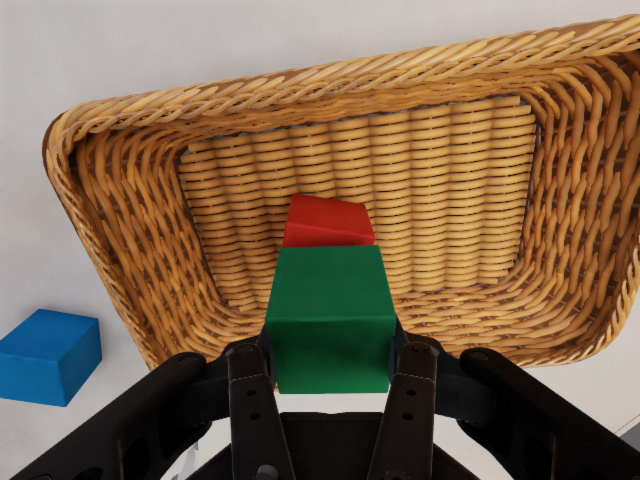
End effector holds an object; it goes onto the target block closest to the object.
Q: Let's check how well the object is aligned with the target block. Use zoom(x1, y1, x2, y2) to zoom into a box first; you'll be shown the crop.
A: zoom(200, 170, 440, 410)
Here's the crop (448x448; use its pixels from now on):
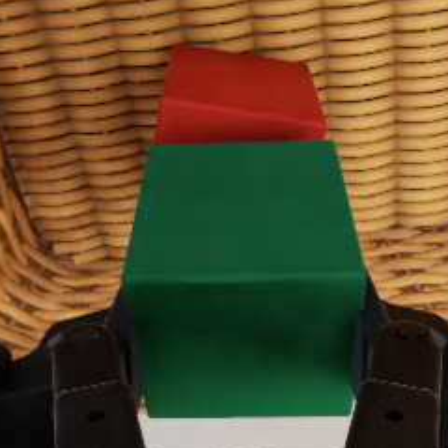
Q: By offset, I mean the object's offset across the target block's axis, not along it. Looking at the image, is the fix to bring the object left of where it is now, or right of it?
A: The fix is to bring it left.
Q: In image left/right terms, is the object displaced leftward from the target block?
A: No
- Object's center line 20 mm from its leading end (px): [244, 259]
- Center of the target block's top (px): [230, 183]
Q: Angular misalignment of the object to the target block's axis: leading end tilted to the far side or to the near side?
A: Near side
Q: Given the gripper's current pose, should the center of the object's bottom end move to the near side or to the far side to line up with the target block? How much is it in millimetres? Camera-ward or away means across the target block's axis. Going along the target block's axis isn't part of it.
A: 2 mm to the near side
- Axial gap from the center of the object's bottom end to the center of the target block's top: 11 mm
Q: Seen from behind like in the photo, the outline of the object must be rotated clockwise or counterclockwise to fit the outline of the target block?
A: clockwise
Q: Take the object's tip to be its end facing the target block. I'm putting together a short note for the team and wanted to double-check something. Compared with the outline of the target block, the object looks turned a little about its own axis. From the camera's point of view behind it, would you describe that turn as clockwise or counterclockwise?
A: Counterclockwise
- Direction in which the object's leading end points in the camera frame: [0.02, -0.54, 0.84]
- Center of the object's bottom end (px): [244, 210]
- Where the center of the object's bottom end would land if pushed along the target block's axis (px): [243, 189]
